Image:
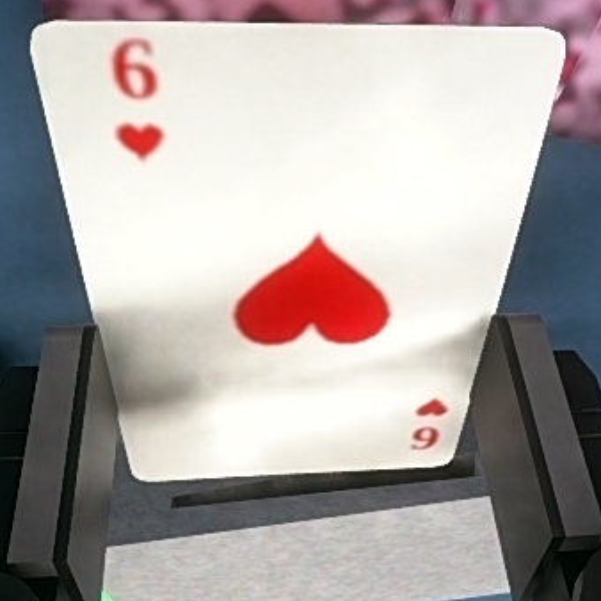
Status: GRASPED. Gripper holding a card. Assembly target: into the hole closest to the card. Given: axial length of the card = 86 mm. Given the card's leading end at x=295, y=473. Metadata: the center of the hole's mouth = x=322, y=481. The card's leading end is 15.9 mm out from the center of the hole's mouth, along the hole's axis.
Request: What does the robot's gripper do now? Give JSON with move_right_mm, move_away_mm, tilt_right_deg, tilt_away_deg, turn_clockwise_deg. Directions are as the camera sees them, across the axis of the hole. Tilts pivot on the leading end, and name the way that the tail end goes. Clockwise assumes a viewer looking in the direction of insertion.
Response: {"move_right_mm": 4.6, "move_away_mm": 5.9, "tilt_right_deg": -9, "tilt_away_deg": -1, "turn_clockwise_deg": 0}
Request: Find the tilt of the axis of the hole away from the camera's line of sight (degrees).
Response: 30°
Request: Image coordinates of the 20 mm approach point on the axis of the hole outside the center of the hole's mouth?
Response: x=309, y=427
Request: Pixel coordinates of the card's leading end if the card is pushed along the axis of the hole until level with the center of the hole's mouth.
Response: x=307, y=513
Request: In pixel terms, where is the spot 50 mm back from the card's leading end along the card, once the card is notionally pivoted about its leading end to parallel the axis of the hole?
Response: x=239, y=289
